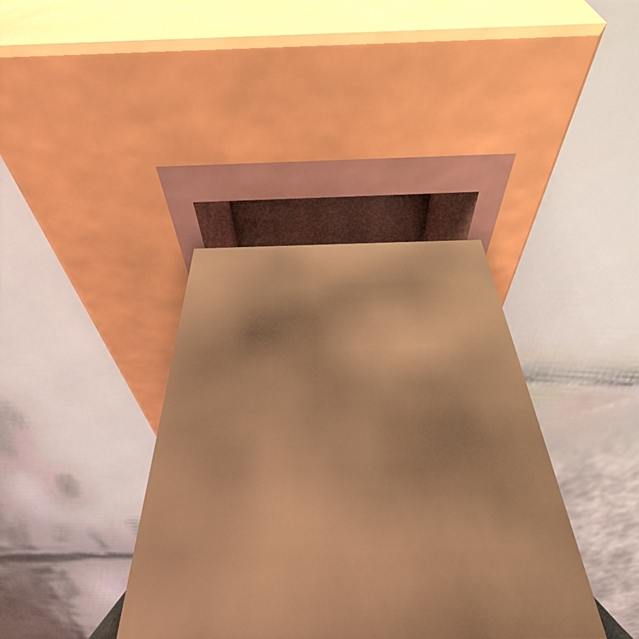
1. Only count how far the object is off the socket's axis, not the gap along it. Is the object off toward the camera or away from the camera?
away from the camera

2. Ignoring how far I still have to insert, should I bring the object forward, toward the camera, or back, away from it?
I should bring it forward.
